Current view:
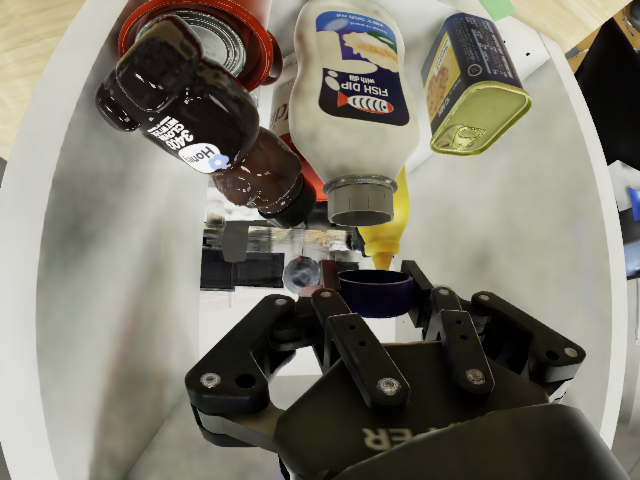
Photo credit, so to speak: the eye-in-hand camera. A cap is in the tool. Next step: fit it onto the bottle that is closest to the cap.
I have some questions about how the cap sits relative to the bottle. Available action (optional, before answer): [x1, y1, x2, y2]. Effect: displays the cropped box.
[280, 210, 440, 370]
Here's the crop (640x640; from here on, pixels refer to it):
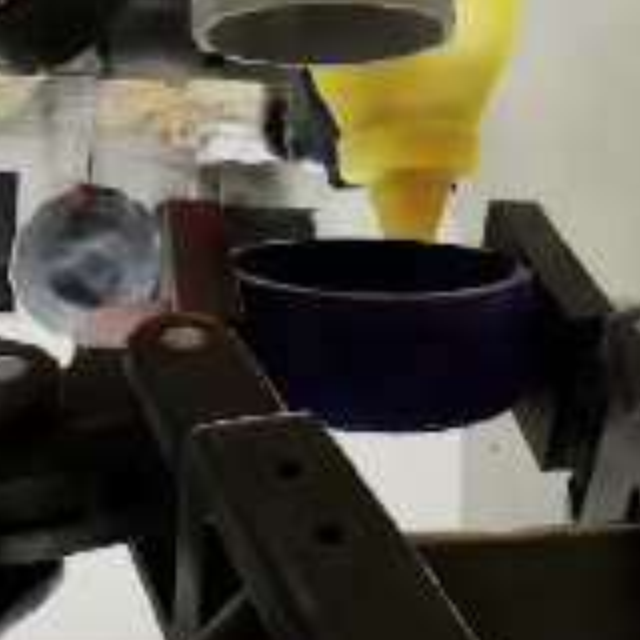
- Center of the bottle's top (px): (324, 37)
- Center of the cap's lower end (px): (373, 260)
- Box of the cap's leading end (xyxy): [216, 233, 532, 294]
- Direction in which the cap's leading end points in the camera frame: [0.02, -1.00, -0.08]
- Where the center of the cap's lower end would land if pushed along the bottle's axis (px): (368, 36)

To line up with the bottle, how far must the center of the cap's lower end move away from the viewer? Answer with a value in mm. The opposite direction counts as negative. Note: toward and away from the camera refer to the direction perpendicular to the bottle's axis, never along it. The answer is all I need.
0.0

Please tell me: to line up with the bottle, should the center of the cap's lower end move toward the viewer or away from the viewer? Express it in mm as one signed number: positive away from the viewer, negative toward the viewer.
0.0

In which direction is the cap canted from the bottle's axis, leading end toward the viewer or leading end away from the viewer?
Toward

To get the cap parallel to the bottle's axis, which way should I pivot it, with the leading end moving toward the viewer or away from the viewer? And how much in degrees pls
15 deg away

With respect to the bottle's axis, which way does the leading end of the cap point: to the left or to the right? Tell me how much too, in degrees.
3 deg right

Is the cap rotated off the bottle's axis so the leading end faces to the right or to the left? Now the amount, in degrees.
3 deg right
